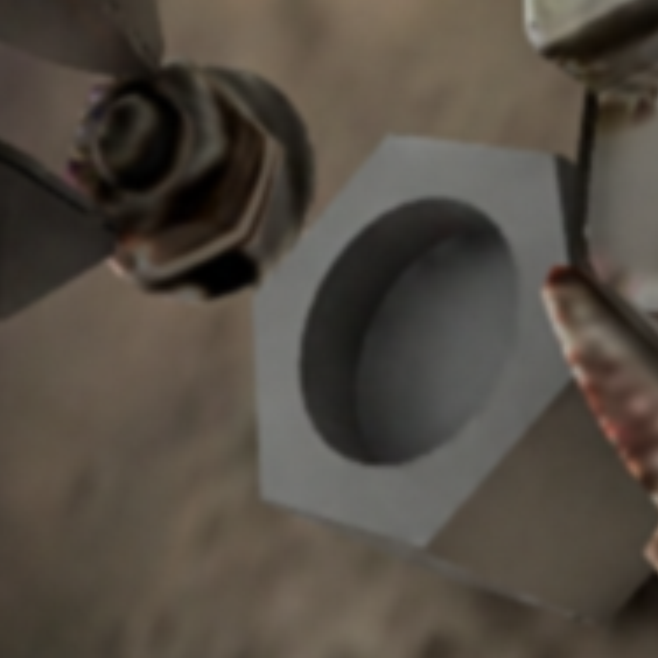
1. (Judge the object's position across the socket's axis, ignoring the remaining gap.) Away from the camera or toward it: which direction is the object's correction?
Away from the camera.

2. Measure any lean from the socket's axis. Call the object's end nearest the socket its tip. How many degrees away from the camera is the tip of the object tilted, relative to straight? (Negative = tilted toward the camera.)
24°

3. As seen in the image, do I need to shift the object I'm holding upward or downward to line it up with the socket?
downward

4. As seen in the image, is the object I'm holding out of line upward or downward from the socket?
upward
